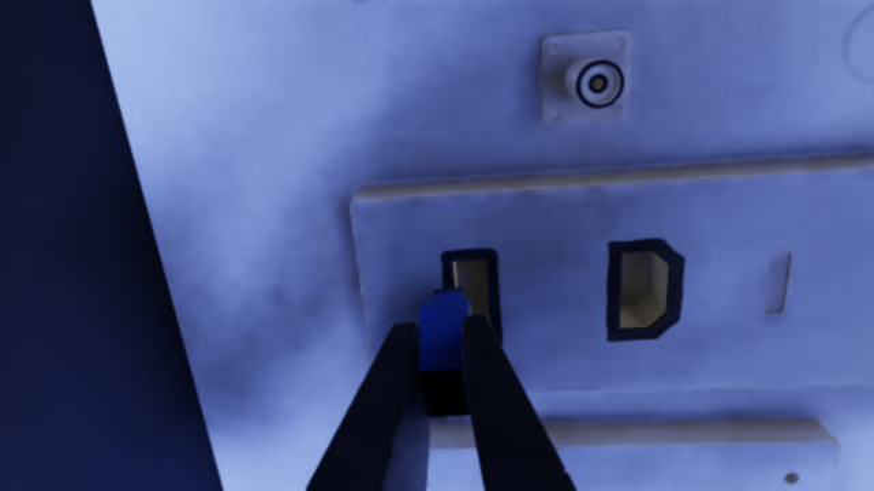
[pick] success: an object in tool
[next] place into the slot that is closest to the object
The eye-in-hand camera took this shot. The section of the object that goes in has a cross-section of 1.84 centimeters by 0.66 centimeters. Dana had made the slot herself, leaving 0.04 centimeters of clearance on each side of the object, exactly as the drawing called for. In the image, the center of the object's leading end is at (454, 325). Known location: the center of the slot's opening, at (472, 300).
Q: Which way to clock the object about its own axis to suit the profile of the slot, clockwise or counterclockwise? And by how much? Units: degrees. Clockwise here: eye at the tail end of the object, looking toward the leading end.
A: 3 degrees clockwise

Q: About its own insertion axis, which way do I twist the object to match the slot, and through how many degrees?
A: Clockwise, through 3 degrees.

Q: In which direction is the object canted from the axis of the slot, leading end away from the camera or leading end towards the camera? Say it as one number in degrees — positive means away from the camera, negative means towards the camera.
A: 1

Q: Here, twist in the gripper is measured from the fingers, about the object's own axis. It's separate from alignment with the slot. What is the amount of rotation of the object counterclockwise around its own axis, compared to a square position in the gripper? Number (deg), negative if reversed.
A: -1

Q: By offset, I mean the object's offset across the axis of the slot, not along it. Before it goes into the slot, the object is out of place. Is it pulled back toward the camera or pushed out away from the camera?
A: Pushed out

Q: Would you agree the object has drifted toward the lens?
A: No

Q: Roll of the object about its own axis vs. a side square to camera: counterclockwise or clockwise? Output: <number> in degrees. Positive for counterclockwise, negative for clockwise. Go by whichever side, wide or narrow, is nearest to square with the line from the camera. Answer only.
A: 12

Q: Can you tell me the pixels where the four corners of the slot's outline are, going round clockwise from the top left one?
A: (452, 261), (486, 259), (491, 338), (458, 339)

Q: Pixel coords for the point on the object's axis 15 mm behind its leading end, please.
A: (450, 361)

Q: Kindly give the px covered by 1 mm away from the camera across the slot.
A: 4.1

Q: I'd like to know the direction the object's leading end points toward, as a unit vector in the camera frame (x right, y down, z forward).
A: [0.07, -0.33, 0.94]

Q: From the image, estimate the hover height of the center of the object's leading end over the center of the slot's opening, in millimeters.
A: 3.2

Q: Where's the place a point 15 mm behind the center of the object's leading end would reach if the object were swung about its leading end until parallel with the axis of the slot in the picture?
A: (450, 362)

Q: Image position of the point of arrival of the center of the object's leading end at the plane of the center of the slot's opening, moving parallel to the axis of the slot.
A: (454, 319)

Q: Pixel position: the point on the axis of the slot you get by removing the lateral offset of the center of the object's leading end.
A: (471, 307)
